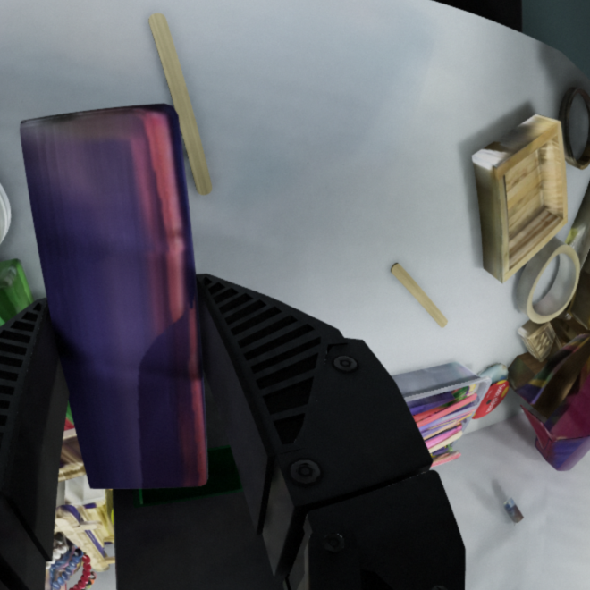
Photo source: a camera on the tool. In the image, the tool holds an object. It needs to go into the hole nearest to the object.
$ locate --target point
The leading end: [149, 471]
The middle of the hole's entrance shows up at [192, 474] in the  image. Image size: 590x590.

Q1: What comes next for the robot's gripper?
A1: Tilt the object's rear end 5° to the near side, pivoting on its leading end. Roll it 6° counterclockwise, as seen from its rear end. Move the object 16 mm right and 3 mm to the far side. Then guide it straight in.
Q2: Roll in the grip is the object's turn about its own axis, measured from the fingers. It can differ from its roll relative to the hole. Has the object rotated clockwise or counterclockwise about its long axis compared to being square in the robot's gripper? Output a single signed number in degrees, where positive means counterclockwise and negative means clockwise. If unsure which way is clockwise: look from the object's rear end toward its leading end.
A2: -6
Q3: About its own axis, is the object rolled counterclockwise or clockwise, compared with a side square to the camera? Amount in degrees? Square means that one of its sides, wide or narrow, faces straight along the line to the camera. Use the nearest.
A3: clockwise, 7°
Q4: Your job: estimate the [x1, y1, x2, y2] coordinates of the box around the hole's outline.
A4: [136, 445, 252, 504]
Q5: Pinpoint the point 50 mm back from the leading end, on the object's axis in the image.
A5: [134, 362]
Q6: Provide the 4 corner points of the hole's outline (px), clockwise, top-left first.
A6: [136, 461], [239, 445], [252, 486], [140, 504]
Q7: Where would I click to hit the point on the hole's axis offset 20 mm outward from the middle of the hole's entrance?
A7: [191, 443]
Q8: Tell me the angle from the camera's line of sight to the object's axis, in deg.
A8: 41°
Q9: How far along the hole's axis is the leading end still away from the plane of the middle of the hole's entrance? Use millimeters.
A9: 9 mm
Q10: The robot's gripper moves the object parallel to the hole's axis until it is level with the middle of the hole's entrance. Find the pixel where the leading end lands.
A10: [151, 484]
